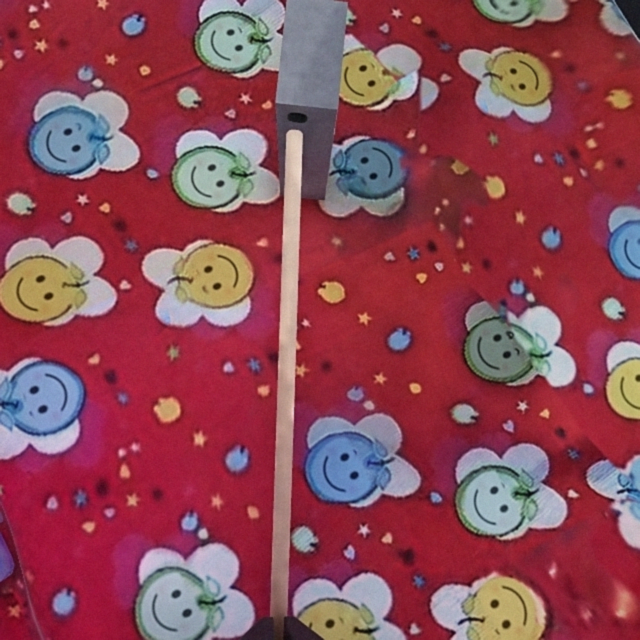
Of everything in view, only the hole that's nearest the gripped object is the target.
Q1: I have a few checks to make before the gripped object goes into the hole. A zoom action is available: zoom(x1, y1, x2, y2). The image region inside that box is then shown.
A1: zoom(210, 90, 360, 240)
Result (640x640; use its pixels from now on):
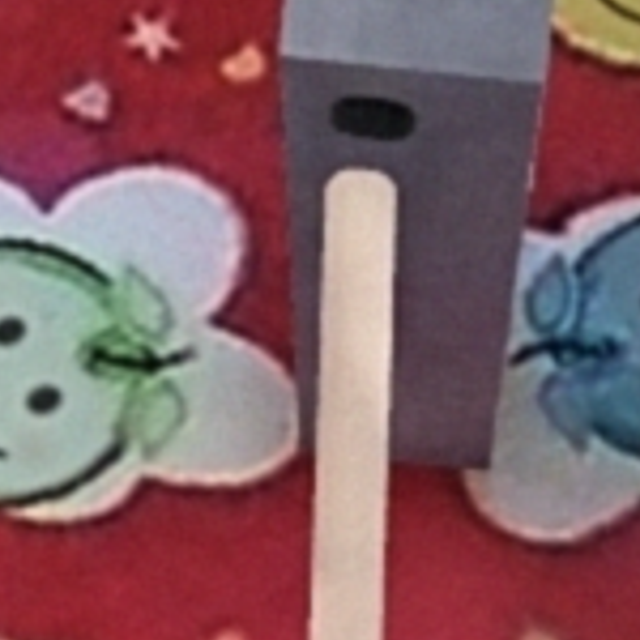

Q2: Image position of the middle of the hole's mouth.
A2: [372, 118]

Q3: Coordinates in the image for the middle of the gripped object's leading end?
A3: [360, 183]

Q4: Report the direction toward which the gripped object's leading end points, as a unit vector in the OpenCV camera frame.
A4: [0.02, -0.98, 0.18]

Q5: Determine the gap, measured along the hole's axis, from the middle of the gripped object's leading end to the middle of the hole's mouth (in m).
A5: 0.0060 m

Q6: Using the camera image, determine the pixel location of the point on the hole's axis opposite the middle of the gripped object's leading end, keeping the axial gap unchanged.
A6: [364, 199]

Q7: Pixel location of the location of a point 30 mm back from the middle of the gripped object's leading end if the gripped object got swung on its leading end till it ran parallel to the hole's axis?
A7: [316, 607]

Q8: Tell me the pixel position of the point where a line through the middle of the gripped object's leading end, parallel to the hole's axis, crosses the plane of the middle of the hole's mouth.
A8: [369, 101]

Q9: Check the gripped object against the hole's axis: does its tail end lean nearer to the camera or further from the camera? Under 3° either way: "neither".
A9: neither

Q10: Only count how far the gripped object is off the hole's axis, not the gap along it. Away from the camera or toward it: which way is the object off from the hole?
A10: toward
